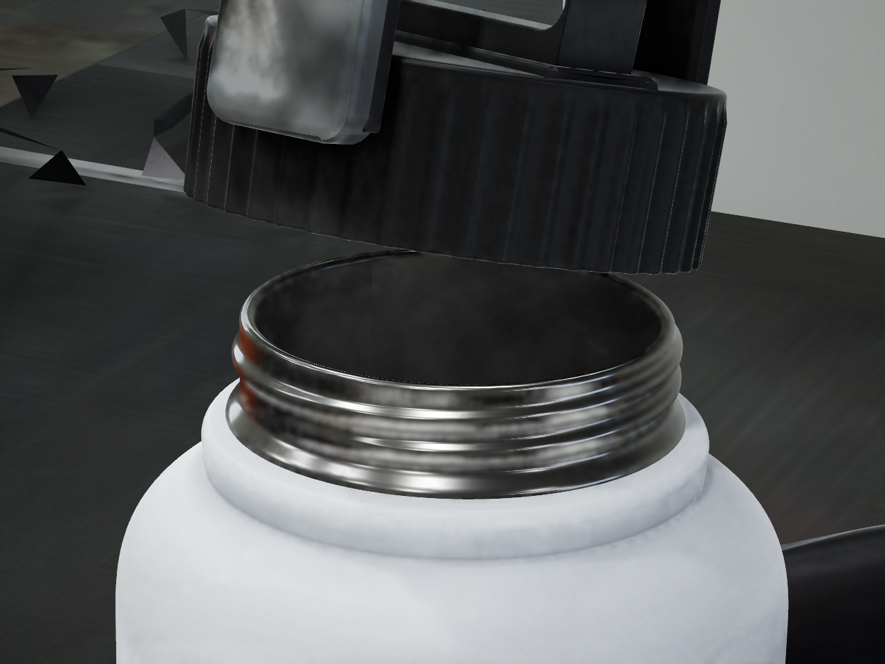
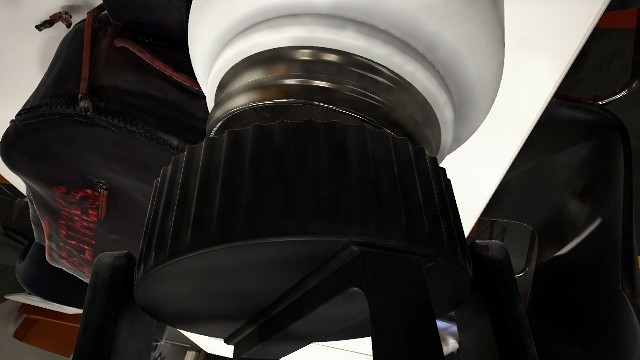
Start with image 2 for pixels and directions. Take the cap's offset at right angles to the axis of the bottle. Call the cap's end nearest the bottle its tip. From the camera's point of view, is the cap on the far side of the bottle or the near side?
The near side
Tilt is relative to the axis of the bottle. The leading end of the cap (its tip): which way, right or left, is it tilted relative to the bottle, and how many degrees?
Left, 14°
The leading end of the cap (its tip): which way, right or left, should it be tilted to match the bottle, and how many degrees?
Right, 14°
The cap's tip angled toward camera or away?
away
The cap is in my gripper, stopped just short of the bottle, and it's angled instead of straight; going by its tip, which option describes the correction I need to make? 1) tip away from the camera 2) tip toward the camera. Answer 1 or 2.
2
